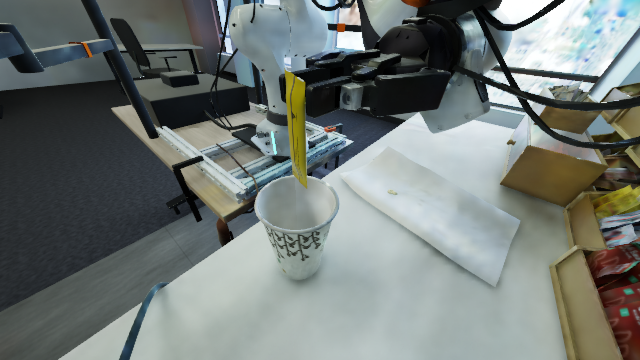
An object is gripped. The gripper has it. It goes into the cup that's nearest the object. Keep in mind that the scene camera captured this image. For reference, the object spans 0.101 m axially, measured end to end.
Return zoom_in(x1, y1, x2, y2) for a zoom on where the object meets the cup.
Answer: zoom_in(140, 30, 400, 290)
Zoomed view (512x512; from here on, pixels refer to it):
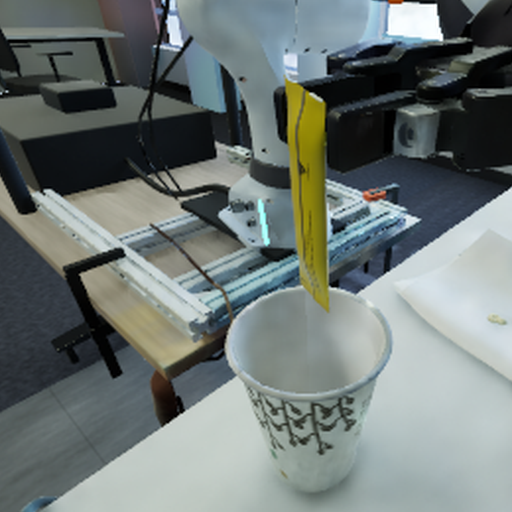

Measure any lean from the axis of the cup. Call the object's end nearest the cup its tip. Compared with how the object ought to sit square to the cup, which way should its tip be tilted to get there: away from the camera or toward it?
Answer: Toward it

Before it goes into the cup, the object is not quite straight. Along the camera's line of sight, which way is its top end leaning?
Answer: Toward the camera

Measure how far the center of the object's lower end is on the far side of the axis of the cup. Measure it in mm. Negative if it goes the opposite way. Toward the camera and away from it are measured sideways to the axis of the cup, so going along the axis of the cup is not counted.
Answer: 3.7

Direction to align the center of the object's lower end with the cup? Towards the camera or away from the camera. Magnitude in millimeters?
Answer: Towards, 3.7 mm

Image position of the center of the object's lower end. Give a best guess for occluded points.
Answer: (313,298)

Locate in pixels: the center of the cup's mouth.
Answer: (310,333)

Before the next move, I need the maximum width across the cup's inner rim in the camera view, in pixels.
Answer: 153 px

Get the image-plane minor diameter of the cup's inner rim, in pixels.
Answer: 104 px

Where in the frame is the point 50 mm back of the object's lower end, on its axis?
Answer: (309,211)

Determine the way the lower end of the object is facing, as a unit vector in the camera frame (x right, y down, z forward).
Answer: [-0.02, 0.77, 0.64]

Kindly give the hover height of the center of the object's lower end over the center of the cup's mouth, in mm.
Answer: 21.0 mm

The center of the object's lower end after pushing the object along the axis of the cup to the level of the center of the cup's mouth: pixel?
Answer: (314,328)

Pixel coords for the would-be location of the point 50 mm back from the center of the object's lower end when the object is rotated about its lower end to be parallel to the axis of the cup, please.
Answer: (312,209)
